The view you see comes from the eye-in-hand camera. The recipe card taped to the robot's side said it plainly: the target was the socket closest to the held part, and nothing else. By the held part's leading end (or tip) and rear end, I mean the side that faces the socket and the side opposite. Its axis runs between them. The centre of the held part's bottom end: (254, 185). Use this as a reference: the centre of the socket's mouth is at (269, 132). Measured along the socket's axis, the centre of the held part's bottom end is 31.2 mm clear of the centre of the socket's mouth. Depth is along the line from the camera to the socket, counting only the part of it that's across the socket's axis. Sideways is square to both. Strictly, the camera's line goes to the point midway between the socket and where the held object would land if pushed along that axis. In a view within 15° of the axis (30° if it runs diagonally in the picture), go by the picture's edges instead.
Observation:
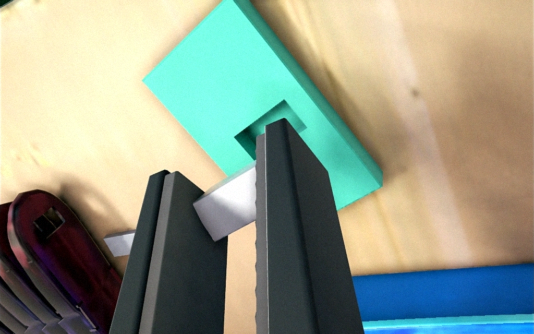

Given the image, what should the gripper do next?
Swing the held part's rear end 7 deg right and 8 deg away from the camera, pivoting on its leading end. Turn it 4 deg counterclockwise, as seen from its rear end. Shift the held part 3.3 mm left and 2.0 mm away from the camera. Then push it straight in.
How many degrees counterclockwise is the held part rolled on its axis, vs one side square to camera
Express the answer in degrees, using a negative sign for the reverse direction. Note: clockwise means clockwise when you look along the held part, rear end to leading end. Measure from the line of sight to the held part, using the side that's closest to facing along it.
-15
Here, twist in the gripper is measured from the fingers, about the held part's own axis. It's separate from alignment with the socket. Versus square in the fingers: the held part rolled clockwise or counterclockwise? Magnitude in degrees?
Counterclockwise, 9 deg
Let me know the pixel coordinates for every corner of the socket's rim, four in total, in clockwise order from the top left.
(233, 137), (284, 99), (307, 127), (256, 162)
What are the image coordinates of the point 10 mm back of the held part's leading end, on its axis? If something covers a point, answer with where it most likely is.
(239, 201)
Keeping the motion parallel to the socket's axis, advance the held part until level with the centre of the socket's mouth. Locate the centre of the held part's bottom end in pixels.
(282, 132)
